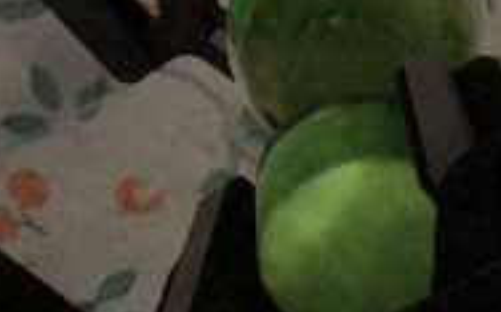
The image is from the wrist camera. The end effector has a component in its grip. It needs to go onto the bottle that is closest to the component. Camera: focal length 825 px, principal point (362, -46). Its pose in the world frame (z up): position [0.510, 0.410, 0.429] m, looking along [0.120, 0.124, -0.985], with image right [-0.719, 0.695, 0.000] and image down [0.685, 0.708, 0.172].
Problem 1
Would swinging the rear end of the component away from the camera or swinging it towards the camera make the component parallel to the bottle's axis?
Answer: towards

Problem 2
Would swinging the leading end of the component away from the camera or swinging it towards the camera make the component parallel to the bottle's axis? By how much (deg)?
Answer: away, 10 degrees

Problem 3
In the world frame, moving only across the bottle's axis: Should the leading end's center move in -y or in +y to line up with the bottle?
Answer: -y

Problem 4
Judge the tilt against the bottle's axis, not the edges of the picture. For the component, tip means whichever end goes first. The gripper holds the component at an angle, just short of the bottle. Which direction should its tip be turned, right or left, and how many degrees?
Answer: Right, 7 degrees

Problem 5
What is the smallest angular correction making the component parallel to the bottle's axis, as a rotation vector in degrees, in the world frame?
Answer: [12, -2, 0]

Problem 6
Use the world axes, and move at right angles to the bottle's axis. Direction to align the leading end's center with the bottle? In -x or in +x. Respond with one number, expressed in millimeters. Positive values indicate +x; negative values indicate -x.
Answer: -1.7

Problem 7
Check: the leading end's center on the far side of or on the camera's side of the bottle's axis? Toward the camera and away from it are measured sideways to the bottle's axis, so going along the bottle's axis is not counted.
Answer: far side

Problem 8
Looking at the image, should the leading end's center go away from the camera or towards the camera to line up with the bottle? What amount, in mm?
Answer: towards, 2.6 mm

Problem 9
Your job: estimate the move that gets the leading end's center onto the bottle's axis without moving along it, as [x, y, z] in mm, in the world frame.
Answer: [-1.7, -2.0, 0.0]

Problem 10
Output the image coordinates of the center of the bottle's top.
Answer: (356, 118)

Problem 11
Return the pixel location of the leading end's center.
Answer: (357, 180)

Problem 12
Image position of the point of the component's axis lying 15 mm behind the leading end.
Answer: (369, 247)

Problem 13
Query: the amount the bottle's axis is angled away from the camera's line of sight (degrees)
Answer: 21 degrees

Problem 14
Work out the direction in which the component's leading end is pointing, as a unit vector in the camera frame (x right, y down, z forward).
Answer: [-0.12, -0.34, 0.93]

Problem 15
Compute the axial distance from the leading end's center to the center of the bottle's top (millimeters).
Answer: 18.3 mm

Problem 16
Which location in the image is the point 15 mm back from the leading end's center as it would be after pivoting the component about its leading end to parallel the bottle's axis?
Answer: (356, 230)

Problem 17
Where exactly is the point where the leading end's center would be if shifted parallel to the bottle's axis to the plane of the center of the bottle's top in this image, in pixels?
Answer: (357, 133)
